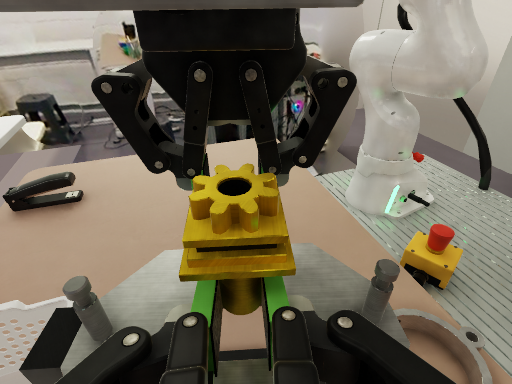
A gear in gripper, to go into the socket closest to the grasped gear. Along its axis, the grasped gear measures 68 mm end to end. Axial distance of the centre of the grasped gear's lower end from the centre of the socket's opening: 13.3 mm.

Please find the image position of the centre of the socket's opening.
(239, 322)
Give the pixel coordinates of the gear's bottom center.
(241, 295)
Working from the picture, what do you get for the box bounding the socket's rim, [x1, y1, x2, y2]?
[199, 291, 278, 362]
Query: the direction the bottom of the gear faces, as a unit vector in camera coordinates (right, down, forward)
[0.01, 0.81, 0.58]
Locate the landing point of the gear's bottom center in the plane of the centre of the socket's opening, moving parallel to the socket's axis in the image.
(242, 311)
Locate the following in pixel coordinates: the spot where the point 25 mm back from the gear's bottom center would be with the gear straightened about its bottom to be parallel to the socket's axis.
(239, 261)
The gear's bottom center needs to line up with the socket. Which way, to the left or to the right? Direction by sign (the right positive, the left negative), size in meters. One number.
-0.0025
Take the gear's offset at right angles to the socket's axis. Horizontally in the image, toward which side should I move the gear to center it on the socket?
The left.
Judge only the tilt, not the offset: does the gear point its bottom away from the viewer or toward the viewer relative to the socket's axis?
away
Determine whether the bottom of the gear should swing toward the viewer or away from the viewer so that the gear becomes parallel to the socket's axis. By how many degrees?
toward, 2.5 degrees
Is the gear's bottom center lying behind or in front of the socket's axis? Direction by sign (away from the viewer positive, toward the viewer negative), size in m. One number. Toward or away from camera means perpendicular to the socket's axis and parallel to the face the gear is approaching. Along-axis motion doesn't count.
0.0065
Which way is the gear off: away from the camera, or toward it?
away
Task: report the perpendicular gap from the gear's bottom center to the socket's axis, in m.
0.0070 m
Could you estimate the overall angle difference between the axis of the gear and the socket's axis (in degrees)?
2.5 degrees
